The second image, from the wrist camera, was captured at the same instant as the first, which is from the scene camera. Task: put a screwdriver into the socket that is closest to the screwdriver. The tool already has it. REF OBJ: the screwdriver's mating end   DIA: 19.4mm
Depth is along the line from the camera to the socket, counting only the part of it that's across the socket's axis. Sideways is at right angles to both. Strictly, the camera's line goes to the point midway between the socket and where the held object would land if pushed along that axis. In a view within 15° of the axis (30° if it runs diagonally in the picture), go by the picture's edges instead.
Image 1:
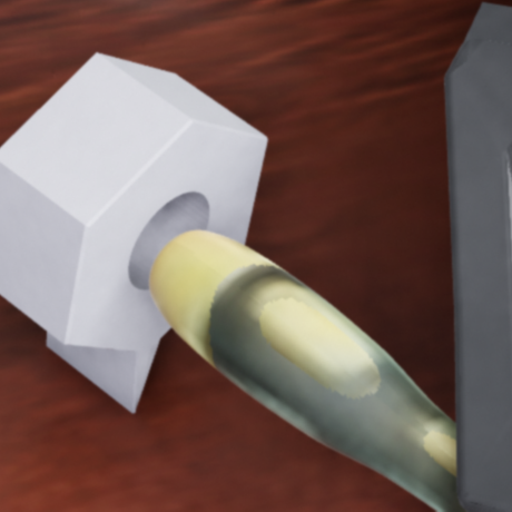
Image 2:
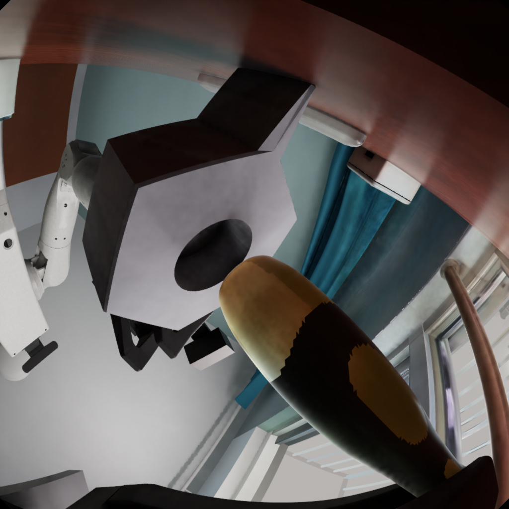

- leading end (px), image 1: x=171, y=259
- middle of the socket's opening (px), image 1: x=169, y=241
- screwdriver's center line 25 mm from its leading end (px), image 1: x=268, y=333
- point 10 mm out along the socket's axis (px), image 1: x=209, y=270
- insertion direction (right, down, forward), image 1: [-0.69, -0.51, 0.51]
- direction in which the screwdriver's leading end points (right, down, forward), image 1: [-0.64, -0.49, 0.60]
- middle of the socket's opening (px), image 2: x=215, y=258
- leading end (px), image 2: x=238, y=272
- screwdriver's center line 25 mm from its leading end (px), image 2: x=317, y=358
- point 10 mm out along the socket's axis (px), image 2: x=243, y=289
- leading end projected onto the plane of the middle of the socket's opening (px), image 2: x=227, y=259
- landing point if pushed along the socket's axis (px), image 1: x=153, y=246

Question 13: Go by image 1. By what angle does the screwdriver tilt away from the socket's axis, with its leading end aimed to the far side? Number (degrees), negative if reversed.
5.7

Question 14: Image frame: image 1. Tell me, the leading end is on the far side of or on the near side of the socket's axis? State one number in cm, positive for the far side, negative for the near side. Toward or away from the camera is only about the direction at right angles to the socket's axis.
-0.3

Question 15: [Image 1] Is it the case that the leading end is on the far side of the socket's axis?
no

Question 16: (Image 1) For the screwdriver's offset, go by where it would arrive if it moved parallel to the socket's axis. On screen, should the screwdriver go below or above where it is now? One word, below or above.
above

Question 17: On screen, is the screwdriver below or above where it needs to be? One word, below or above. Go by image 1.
below

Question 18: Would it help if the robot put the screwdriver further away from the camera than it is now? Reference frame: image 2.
No
